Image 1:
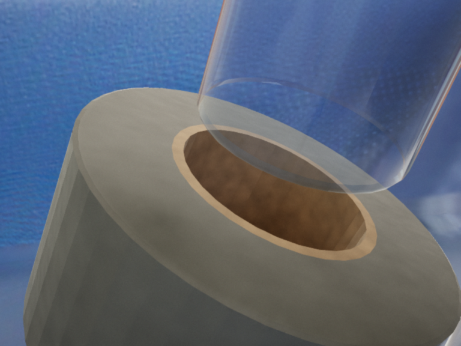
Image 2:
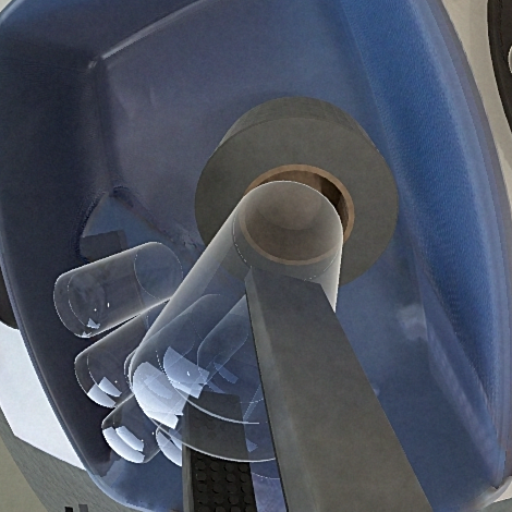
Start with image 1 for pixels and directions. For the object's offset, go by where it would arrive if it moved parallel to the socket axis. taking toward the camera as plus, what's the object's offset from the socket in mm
+6.1 mm
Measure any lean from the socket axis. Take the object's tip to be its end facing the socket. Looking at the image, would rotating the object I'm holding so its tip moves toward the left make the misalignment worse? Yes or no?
No
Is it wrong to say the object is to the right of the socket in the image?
Yes
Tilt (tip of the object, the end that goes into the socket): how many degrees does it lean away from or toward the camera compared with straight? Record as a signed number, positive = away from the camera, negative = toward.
9°
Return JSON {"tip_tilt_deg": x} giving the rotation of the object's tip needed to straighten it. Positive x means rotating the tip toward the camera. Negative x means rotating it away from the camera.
{"tip_tilt_deg": 9}
